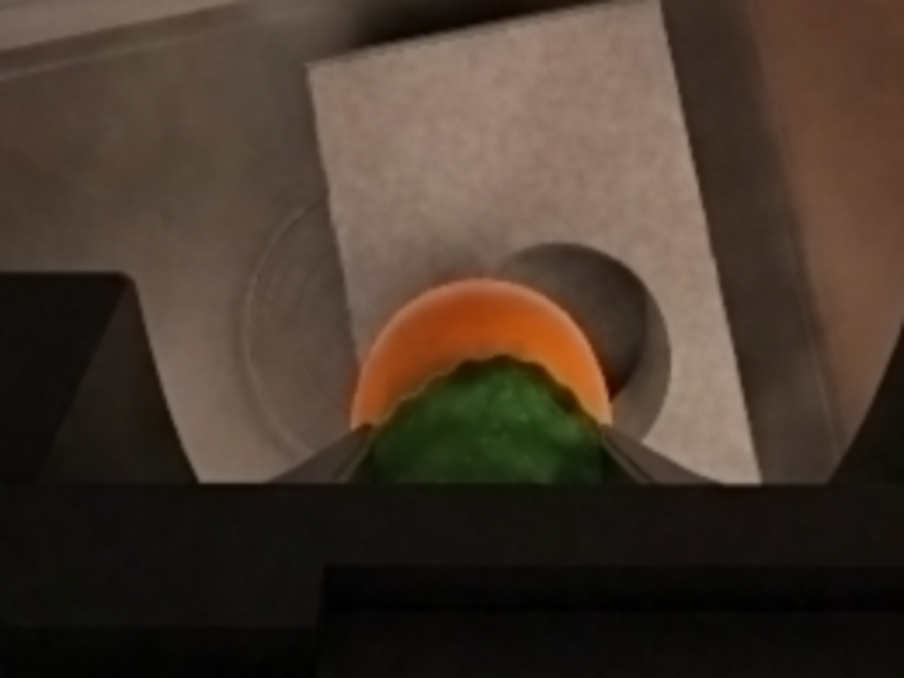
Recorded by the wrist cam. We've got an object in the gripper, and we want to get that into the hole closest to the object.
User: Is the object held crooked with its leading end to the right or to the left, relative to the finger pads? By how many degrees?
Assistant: Right, 1 degree

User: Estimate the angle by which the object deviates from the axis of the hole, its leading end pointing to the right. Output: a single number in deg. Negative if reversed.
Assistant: 0

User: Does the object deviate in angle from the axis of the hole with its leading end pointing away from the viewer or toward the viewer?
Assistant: Away
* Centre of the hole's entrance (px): (559, 359)
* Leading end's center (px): (481, 402)
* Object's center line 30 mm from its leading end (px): (481, 471)
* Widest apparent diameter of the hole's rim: 236 px
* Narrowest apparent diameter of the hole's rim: 223 px
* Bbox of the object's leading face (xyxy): [361, 278, 602, 534]
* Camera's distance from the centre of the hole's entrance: 21.1 cm
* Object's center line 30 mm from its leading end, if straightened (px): (483, 484)
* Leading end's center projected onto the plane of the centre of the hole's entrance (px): (480, 362)
